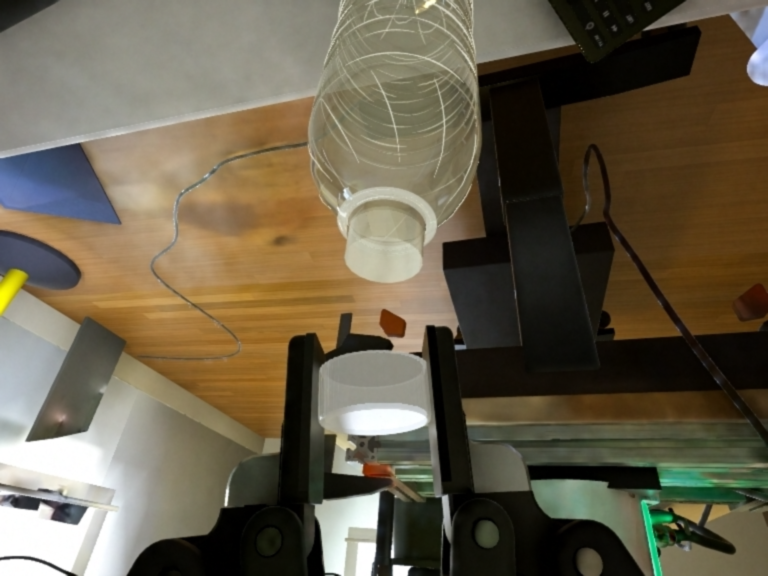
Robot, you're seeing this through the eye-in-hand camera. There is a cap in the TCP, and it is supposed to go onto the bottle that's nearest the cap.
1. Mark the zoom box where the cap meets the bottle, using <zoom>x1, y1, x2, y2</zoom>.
<zoom>220, 190, 500, 470</zoom>
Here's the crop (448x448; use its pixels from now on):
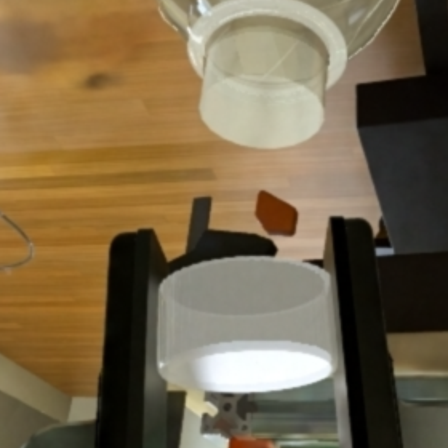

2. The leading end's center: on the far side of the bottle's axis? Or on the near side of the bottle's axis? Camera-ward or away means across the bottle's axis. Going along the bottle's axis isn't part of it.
far side

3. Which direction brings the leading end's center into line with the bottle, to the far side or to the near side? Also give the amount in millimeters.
near side, 1.8 mm

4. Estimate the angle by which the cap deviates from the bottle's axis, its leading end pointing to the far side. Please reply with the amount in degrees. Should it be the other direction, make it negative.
-1

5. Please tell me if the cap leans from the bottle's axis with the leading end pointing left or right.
left
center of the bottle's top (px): (261, 114)
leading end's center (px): (247, 290)
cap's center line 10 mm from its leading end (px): (249, 350)
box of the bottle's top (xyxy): [199, 73, 324, 148]
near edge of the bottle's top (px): (265, 73)
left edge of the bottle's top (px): (198, 108)
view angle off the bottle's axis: 54°
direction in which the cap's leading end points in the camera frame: [-0.05, -0.86, 0.52]
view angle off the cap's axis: 70°
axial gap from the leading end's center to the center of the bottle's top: 34.7 mm
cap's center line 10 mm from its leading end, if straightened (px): (241, 350)
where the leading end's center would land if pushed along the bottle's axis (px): (262, 119)
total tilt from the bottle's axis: 7°
